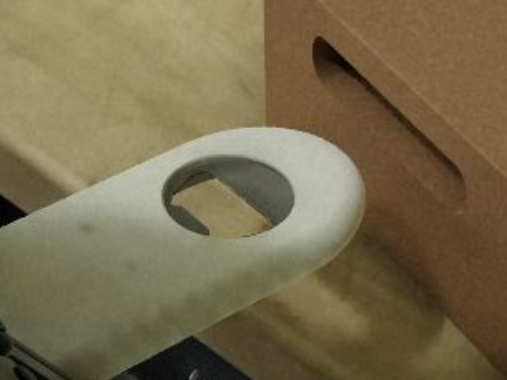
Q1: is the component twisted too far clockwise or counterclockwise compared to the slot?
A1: counterclockwise
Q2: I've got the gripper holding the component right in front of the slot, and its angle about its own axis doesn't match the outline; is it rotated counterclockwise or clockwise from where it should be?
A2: It's rotated 14.1° counterclockwise from where it should be.
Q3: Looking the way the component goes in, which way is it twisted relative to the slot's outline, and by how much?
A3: Counterclockwise, 14.1°
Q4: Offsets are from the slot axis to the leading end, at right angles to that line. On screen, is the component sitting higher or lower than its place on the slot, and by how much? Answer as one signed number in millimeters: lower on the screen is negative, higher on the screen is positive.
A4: -2 mm
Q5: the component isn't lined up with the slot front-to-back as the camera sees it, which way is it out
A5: back, away from the camera
